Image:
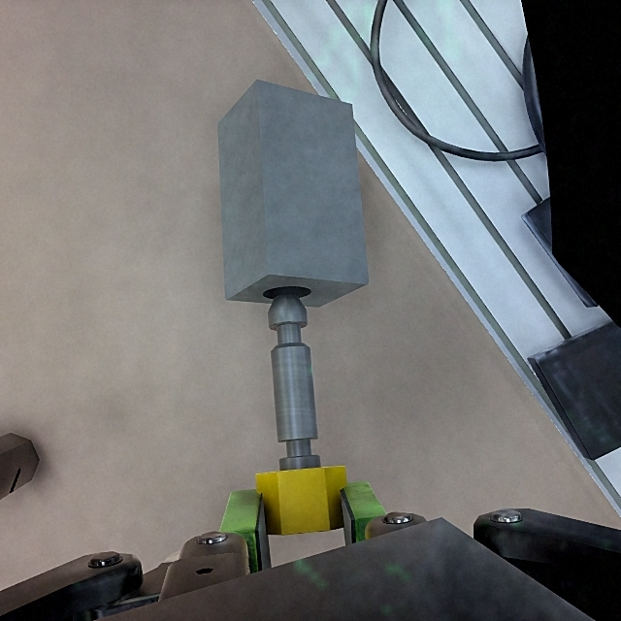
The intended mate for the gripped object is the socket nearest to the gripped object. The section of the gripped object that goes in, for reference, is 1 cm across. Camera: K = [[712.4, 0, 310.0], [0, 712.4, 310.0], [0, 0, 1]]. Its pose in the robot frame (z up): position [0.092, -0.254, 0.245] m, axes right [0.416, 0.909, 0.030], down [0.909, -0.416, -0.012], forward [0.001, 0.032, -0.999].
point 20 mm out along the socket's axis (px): (291, 369)
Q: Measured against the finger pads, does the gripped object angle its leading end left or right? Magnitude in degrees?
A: 0 deg
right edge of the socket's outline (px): (311, 291)
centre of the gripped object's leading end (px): (285, 296)
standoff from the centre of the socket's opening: 2 mm
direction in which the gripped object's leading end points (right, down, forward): [-0.09, -0.97, 0.23]
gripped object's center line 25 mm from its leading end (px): (294, 394)
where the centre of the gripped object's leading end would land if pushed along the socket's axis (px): (285, 290)
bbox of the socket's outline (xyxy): [262, 286, 311, 299]
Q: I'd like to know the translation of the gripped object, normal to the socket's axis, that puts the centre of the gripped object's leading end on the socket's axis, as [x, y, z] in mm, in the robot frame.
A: [0.7, 0.1, -2.4]
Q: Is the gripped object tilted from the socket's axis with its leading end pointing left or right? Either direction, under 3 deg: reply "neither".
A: neither
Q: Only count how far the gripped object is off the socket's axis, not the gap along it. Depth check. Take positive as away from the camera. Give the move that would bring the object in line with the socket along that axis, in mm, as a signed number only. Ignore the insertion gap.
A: +2
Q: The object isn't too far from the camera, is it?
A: No, it isn't.
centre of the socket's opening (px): (287, 293)
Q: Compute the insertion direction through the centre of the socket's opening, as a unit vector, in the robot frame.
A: [-0.91, 0.35, -0.23]
